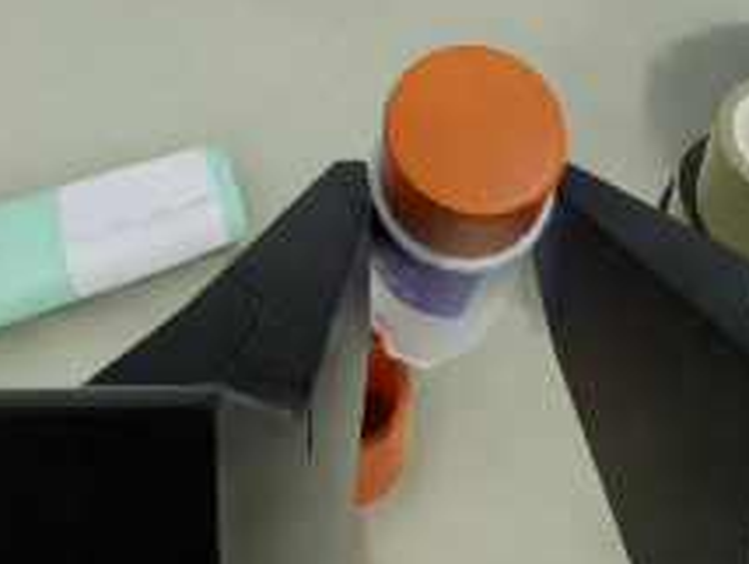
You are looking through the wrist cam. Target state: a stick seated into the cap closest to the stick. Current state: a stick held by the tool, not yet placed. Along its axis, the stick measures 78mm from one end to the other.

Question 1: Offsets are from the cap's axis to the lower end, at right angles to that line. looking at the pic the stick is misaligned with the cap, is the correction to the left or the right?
to the left
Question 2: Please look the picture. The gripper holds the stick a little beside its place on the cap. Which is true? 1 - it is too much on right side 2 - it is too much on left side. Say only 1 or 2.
1
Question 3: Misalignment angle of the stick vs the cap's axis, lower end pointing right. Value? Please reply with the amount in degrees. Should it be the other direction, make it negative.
-2.1
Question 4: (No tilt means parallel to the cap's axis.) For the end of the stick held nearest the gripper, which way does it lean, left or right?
right
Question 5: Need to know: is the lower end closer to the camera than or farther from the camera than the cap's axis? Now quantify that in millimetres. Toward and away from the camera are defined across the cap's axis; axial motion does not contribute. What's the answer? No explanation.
7.5 mm farther
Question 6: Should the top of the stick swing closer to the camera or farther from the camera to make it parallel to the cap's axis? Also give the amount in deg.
20.6° farther
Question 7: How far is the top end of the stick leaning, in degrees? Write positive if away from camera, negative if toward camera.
-20.6°
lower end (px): [421, 314]
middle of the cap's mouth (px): [347, 384]
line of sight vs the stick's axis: 13.1°
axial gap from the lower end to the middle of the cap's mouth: 7.9 mm
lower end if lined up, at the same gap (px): [345, 357]
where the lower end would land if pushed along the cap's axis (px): [420, 341]
